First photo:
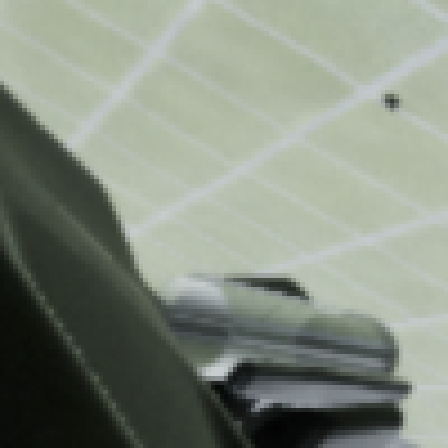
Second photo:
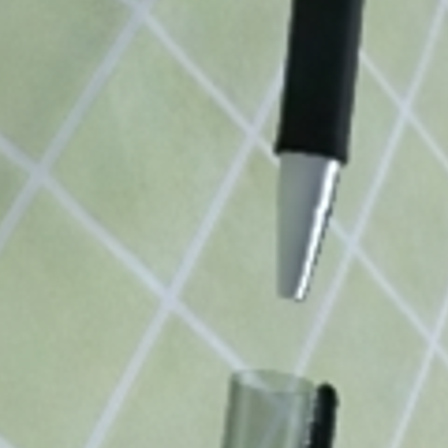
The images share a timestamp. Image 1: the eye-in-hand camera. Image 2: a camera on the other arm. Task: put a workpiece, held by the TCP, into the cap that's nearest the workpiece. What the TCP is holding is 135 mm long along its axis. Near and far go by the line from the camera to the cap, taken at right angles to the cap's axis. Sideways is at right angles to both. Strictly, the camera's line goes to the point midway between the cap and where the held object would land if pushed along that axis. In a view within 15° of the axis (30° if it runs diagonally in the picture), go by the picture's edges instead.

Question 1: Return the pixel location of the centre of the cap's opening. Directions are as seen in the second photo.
x=273, y=381
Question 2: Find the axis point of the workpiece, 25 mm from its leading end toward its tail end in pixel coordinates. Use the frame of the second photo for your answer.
x=320, y=75
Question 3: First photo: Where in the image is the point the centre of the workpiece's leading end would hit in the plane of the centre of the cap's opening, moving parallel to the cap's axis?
x=204, y=325
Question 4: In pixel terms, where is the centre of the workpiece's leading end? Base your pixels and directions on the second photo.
x=290, y=299
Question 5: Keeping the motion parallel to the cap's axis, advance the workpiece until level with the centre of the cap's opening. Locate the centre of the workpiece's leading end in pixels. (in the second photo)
x=280, y=378
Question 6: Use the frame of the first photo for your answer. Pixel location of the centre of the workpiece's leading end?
x=156, y=317
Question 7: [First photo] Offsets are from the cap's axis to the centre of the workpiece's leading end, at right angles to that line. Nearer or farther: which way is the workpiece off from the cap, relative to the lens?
Nearer
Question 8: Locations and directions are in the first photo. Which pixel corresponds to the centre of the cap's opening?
x=188, y=324
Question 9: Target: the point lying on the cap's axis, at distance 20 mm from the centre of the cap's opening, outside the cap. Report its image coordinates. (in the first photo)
x=71, y=304
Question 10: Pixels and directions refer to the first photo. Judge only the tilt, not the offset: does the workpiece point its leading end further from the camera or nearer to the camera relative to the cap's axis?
Further
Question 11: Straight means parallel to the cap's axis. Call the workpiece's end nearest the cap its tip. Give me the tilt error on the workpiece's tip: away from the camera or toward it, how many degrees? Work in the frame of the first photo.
Away from the camera, 10.2°
